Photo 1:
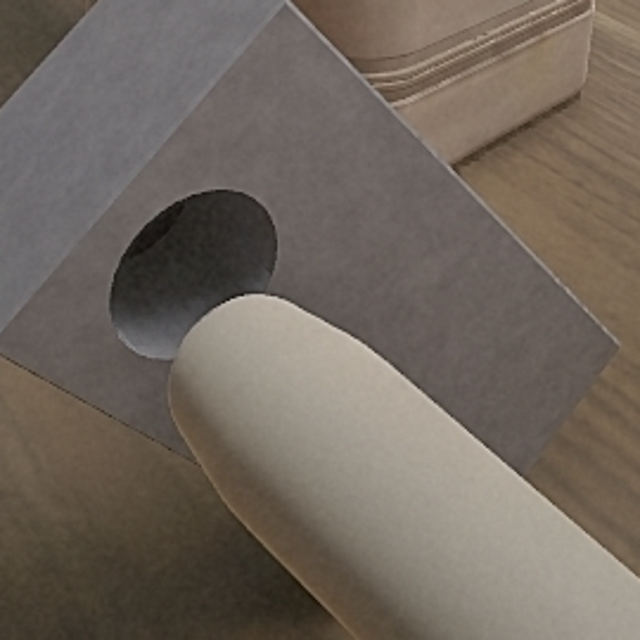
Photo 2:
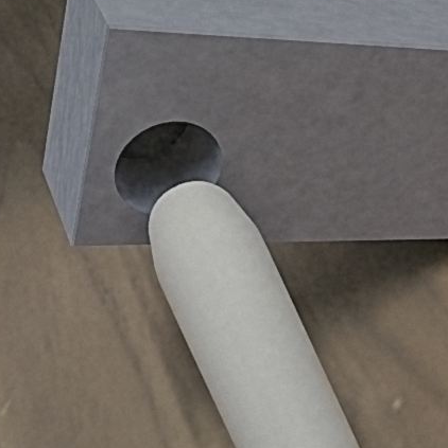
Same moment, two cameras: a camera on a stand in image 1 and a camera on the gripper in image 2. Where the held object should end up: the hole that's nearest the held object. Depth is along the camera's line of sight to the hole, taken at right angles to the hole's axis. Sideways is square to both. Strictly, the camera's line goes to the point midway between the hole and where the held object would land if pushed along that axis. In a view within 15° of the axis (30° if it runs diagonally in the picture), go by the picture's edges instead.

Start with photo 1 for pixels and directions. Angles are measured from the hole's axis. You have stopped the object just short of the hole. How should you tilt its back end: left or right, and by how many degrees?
Left, 3°
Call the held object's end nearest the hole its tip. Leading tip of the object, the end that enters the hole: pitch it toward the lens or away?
Toward the lens
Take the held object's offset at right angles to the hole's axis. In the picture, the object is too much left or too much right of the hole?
Too much left
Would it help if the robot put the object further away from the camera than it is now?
No
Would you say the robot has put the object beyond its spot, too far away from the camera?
Yes
